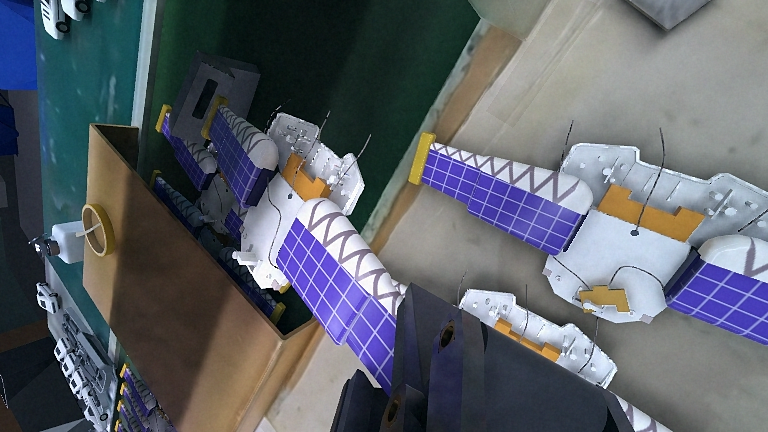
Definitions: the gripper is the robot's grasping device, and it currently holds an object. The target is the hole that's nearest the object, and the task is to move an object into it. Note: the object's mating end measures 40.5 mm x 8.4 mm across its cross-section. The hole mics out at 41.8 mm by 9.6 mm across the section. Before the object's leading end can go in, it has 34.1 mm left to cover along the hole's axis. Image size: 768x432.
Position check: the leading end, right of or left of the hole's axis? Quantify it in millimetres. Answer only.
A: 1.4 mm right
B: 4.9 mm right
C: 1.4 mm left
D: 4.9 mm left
A
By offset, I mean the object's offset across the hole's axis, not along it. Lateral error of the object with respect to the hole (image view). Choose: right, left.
Right
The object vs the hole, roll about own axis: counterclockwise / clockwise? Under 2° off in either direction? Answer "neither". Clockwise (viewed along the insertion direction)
neither
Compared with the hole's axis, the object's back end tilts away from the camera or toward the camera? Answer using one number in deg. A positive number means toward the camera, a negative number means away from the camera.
3
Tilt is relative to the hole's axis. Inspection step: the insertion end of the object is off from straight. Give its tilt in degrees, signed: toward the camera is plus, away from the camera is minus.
-3°
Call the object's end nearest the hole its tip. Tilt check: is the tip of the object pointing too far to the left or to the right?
left
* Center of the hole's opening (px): (204, 99)
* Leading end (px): (212, 115)
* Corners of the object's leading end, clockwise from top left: (217, 92), (226, 97), (209, 136), (199, 133)
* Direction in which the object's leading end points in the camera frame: [-0.60, -0.54, 0.58]
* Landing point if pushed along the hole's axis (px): (206, 100)
